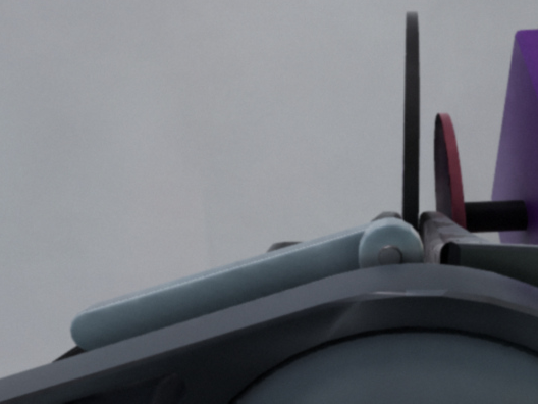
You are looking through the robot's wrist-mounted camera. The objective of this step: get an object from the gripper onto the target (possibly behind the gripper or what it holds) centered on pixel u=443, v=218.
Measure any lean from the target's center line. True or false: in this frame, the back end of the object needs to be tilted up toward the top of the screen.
False

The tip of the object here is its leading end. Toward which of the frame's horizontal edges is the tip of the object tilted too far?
Toward the bottom edge

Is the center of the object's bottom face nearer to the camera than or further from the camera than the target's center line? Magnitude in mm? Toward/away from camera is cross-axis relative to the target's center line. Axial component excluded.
Can't tell exactly from this view: probably between 18.0 mm nearer and 4.0 mm further. I'd look again from closer, or from another side.

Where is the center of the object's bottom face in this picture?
x=412, y=200

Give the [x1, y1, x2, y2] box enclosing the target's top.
[434, 113, 456, 334]

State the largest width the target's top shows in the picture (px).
222 px

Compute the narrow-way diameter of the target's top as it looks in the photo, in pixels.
16 px

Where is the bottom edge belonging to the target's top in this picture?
x=450, y=331

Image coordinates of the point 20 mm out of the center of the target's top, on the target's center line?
x=393, y=220

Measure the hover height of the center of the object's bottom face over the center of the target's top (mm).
11.9 mm

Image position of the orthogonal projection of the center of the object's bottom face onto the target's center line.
x=413, y=219

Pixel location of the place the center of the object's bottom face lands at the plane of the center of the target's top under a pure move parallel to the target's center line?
x=441, y=199

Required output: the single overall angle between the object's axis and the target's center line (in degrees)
4 deg
